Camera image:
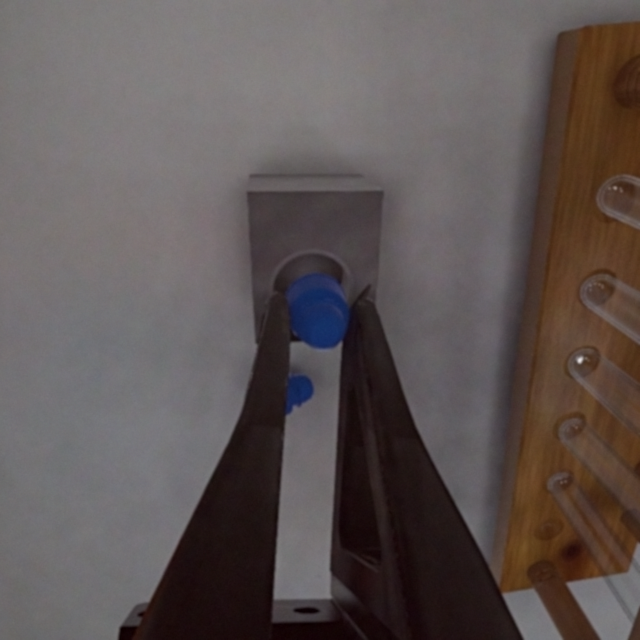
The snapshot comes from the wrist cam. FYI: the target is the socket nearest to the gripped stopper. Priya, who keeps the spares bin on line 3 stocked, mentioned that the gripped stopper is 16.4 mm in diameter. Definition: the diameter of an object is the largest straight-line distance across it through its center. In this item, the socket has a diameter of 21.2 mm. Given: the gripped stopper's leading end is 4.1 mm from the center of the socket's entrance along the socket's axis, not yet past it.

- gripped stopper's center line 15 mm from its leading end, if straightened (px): (321, 327)
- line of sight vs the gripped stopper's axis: 23°
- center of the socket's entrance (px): (311, 290)
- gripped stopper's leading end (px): (315, 302)
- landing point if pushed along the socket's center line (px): (313, 296)
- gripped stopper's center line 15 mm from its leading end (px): (322, 326)
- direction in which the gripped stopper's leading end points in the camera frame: [-0.12, -0.41, 0.90]
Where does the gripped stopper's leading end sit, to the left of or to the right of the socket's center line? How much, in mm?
0.0 mm
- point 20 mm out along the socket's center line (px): (320, 322)
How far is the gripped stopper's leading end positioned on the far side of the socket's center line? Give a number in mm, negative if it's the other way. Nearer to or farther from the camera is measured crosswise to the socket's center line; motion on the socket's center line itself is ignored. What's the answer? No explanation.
1.9
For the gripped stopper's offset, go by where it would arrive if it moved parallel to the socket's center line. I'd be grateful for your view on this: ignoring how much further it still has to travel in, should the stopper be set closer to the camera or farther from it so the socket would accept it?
closer
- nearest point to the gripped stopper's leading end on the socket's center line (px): (313, 296)
